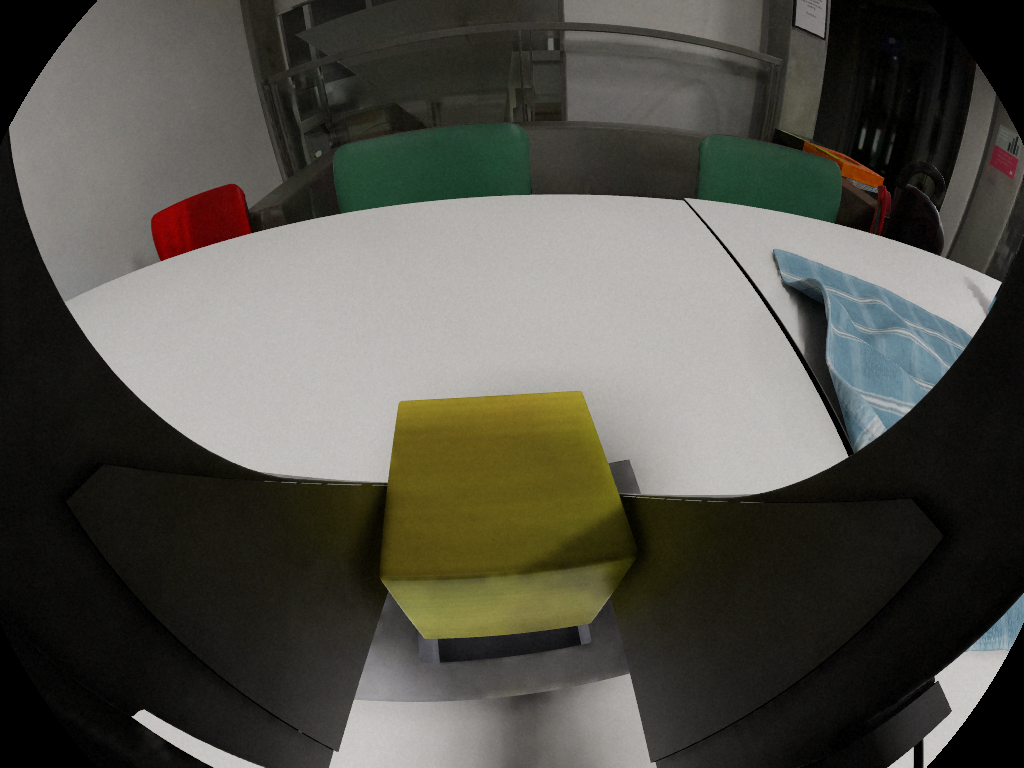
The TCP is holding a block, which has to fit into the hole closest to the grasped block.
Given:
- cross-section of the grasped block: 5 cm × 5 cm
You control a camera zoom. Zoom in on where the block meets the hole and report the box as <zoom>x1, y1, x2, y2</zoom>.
<zoom>420, 408, 780, 768</zoom>
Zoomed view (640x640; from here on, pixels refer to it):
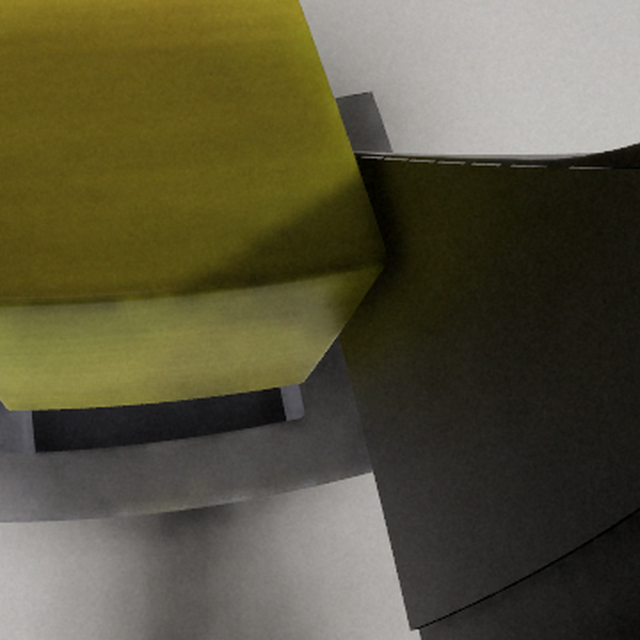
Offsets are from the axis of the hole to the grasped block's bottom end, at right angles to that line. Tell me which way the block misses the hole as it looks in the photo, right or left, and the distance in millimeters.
Right, 4 millimeters
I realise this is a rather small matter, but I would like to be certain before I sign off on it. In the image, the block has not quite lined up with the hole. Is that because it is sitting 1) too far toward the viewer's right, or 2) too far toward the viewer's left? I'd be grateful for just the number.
1
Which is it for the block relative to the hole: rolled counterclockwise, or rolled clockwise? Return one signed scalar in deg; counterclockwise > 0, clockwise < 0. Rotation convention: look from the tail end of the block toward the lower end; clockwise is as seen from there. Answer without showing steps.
-1
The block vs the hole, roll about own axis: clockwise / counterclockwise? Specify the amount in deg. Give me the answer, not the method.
Clockwise, 1°
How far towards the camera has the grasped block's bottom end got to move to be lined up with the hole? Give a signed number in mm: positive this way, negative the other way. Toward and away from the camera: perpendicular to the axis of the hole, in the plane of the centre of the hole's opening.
2
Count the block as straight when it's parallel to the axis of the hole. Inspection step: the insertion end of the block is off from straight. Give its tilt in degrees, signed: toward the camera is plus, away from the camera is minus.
6°
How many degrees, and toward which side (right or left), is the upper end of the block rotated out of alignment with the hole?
7° to the right
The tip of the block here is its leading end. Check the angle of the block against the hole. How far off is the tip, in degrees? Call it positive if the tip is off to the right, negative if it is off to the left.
-7°
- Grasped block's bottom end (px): (142, 273)
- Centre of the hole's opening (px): (132, 303)
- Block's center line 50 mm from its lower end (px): (141, 107)
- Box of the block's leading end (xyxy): [6, 151, 305, 411]
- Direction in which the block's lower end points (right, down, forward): [-0.02, 0.77, 0.64]
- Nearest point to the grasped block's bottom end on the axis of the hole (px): (128, 291)
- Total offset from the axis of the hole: 4 mm
